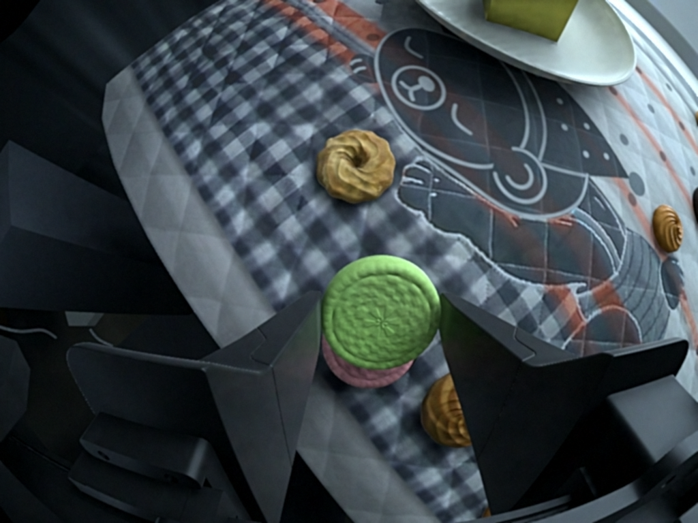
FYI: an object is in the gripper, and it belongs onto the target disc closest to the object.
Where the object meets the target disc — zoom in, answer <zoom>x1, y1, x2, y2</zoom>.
<zoom>220, 170, 480, 430</zoom>
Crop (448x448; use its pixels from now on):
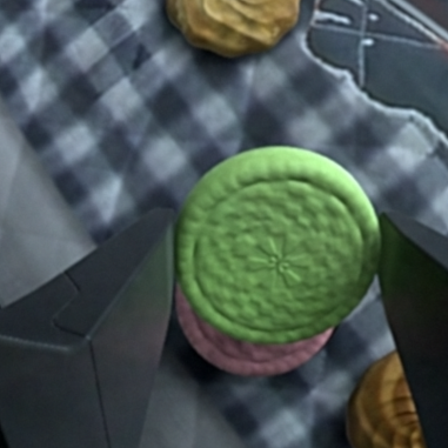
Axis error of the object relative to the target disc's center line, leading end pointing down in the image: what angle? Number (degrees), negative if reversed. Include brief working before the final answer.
Leading end at [274, 240]
10 mm back along its center line: [279, 263]
If it were straight, that would be at [276, 240]
The difference has a component of 22.8 px down in the image
At about 5.21 px/mm, that's 22.8 / 5.21 = 4.4 mm
Its tail end leans asin(4.4 / 10) = 26° that way, so its leading end points up in the image
=> -26
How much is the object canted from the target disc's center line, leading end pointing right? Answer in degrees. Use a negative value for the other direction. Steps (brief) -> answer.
Leading end at [274, 240]
10 mm back along its center line: [279, 263]
If it were straight, that would be at [276, 240]
The difference has a component of 2.7 px right
At about 5.22 px/mm, that's 2.7 / 5.22 = 0.5 mm
Its tail end leans asin(0.5 / 10) = 3° that way, so its leading end points left
=> -3
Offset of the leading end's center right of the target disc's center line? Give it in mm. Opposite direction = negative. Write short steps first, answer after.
Leading end at [274, 240], target disc at [257, 297]
Gap along the axis ≈ 13.4 mm
Pushed straight on, it lands at [273, 240]
Its miss has a component of 15.3 px right
Scale that way ≈ 4.3 px/mm
Offset = 15.3 / 4.3 = 3.6 mm
=> 3.6
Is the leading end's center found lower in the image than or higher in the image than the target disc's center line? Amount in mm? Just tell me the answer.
13.3 mm higher
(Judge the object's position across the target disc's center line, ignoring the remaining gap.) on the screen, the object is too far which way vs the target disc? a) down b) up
b
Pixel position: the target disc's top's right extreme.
[340, 296]
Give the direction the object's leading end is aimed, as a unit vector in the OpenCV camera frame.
[0.01, -0.29, 0.96]
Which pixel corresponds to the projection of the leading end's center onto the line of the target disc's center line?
[257, 304]
